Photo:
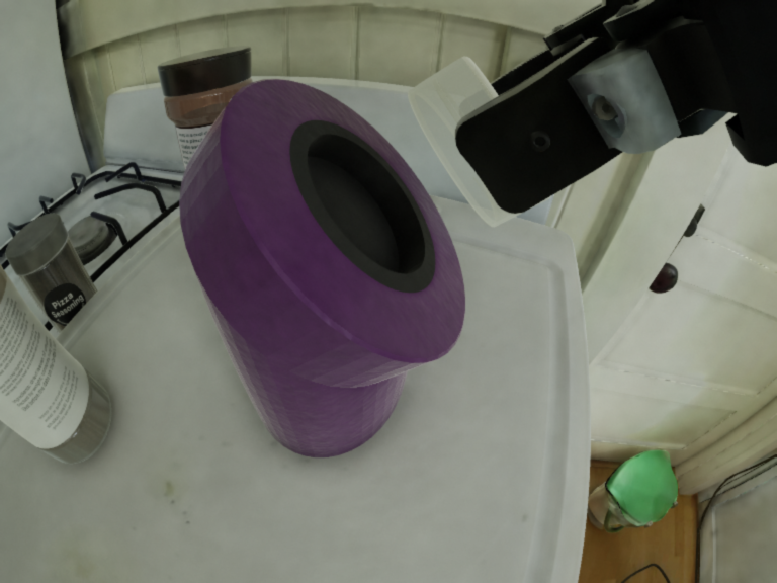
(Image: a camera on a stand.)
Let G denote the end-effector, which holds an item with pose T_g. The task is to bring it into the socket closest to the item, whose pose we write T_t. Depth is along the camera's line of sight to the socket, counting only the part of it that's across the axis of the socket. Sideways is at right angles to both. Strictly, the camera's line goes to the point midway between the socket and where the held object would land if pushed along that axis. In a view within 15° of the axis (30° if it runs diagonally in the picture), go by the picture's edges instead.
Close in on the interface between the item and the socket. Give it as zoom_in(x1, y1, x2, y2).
zoom_in(190, 30, 510, 350)
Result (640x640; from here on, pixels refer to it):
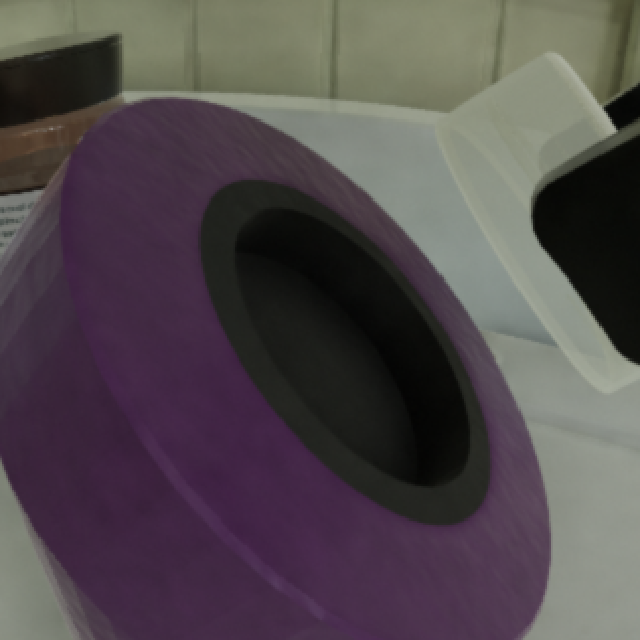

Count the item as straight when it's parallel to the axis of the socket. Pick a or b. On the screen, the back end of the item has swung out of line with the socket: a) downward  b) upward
a

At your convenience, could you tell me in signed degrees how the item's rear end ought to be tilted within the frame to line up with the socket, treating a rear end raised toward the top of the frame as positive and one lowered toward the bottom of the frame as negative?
+3°

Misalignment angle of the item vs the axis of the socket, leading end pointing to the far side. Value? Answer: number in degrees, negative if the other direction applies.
-1

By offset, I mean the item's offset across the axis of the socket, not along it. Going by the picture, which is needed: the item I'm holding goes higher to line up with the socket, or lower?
higher

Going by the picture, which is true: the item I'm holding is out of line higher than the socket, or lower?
lower

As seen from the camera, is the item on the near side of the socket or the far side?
far

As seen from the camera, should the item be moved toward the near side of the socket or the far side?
near
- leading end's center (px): x=531, y=252
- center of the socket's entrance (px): x=365, y=337
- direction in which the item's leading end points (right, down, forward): [-0.78, 0.39, 0.49]
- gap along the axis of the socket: 25.3 mm
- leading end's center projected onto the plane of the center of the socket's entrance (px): x=393, y=348
